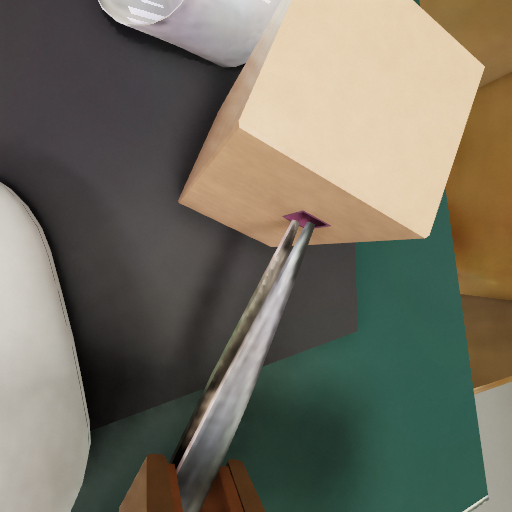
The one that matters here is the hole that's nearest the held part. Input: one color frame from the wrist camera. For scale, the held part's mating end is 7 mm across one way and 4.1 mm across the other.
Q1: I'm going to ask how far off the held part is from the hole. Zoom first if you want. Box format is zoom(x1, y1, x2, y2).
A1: zoom(200, 160, 360, 320)
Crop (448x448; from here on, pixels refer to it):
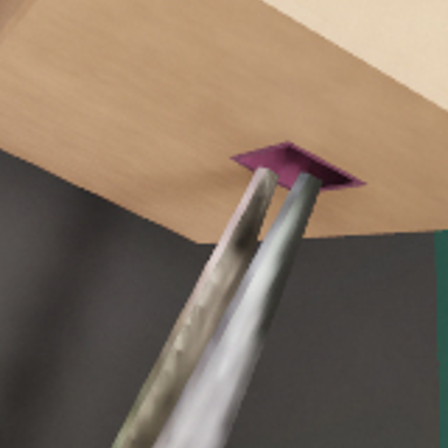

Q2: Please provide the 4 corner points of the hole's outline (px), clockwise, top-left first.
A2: (236, 159), (289, 146), (356, 182), (297, 191)

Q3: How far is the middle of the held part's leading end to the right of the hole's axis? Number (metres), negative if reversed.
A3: 0.000

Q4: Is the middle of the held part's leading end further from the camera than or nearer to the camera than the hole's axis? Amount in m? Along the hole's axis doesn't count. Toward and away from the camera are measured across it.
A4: Nearer, 0.001 m

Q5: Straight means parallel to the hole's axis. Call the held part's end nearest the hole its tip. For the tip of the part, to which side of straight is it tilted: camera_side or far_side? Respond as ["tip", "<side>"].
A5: ["tip", "camera_side"]

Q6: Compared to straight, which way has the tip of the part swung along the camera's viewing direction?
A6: Toward the camera

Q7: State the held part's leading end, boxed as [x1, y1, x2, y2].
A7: [258, 165, 324, 182]

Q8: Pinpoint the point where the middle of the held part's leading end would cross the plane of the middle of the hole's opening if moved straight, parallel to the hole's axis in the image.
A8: (292, 168)

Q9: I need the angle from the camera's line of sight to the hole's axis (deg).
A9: 73°

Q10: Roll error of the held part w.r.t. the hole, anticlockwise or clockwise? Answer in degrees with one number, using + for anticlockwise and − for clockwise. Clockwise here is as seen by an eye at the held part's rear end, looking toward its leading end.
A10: -11

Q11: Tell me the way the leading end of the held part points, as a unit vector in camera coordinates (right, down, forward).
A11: [0.41, -0.91, 0.02]

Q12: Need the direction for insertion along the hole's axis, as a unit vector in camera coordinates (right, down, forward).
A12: [0.37, -0.92, 0.13]

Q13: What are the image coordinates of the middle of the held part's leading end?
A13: (290, 173)
